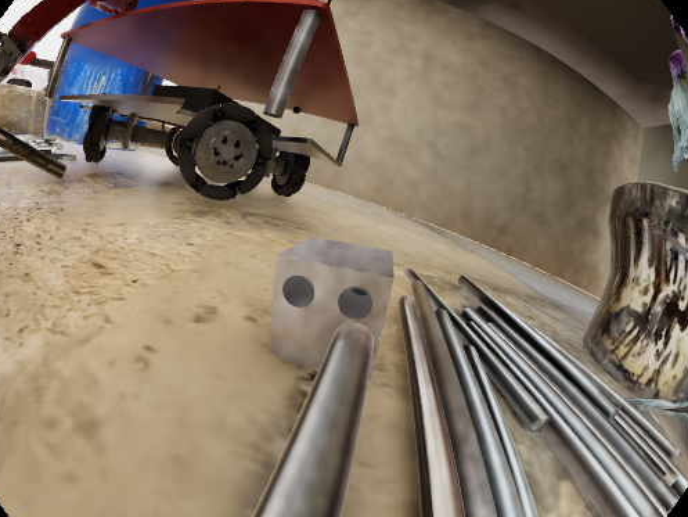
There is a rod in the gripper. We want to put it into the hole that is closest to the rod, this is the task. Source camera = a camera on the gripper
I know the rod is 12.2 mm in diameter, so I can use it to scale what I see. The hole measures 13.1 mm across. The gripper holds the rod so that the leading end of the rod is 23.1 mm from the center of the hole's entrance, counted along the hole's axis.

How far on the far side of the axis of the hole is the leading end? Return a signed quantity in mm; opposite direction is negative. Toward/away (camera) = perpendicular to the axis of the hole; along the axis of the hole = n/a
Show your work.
Leading end at [353, 338], hole at [355, 303]
Gap along the axis ≈ 23.1 mm
Pushed straight in, it lands at [361, 310]
Its miss has a component of 5.4 px further from the camera
Scale that way ≈ 2.44 px/mm
Offset = 5.4 / 2.44 = 2.2 mm
=> 2.2
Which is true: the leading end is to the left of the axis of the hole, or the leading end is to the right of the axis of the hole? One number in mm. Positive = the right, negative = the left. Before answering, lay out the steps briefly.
Leading end at [353, 338], hole at [355, 303]
Gap along the axis ≈ 23.1 mm
Pushed straight in, it lands at [361, 310]
Its miss has a component of 8.0 px to the right
Scale that way ≈ 2.64 px/mm
Offset = 8.0 / 2.64 = 3.0 mm
=> 3.0
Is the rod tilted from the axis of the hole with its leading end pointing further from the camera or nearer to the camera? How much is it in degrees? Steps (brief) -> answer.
If it were straight, the rod would be seen about 28° from end-on
It's seen about 30° from end-on
Its tail end leans 30 - 28 = 2° further from the camera, so its leading end points nearer to the camera
=> 2° nearer
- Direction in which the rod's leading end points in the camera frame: [0.19, -0.24, 0.95]
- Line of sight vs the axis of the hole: 21°
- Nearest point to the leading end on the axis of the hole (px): [346, 329]
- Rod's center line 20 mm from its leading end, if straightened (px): [343, 375]
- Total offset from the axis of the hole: 3.8 mm
